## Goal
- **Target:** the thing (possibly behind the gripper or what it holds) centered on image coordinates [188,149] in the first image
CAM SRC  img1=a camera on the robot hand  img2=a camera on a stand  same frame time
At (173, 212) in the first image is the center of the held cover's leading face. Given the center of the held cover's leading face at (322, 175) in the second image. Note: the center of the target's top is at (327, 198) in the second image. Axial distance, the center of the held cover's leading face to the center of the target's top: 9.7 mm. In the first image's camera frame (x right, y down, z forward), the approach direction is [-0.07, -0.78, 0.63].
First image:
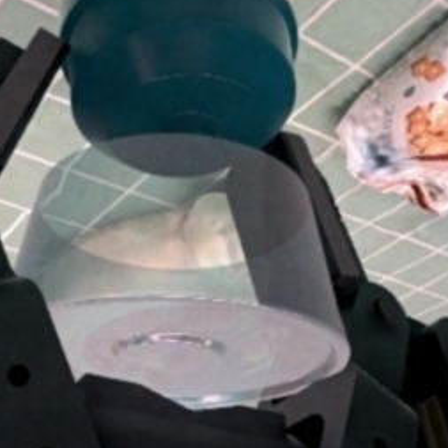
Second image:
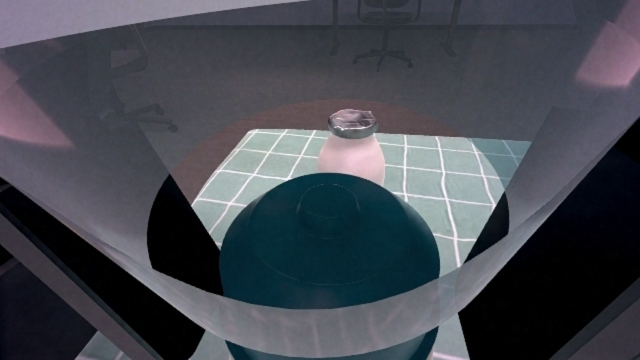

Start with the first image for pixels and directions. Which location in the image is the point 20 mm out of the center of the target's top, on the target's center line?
(197, 247)
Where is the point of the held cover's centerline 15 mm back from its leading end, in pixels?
(171, 293)
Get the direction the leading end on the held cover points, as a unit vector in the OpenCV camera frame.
[0.02, -0.82, 0.58]
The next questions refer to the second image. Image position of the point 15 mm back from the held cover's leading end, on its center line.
(311, 72)
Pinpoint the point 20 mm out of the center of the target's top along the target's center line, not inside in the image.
(326, 89)
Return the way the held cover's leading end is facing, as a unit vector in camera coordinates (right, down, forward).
[0.08, 0.75, 0.66]
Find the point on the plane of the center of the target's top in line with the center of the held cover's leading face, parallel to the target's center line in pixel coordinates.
(323, 223)
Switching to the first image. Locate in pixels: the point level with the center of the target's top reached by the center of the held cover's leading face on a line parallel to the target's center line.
(170, 168)
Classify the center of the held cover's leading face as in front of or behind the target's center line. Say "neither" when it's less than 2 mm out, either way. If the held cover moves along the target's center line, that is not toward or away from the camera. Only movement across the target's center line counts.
Behind
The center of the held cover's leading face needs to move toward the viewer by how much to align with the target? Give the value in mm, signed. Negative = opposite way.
5.4
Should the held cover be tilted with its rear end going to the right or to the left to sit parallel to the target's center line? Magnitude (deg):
5° right
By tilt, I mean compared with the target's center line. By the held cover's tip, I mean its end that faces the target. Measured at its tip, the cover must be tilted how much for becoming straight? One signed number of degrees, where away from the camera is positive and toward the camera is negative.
+3°
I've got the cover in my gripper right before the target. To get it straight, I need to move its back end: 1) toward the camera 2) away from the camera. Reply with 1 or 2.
1
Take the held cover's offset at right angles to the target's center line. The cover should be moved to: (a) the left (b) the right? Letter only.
b
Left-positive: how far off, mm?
3.4 mm
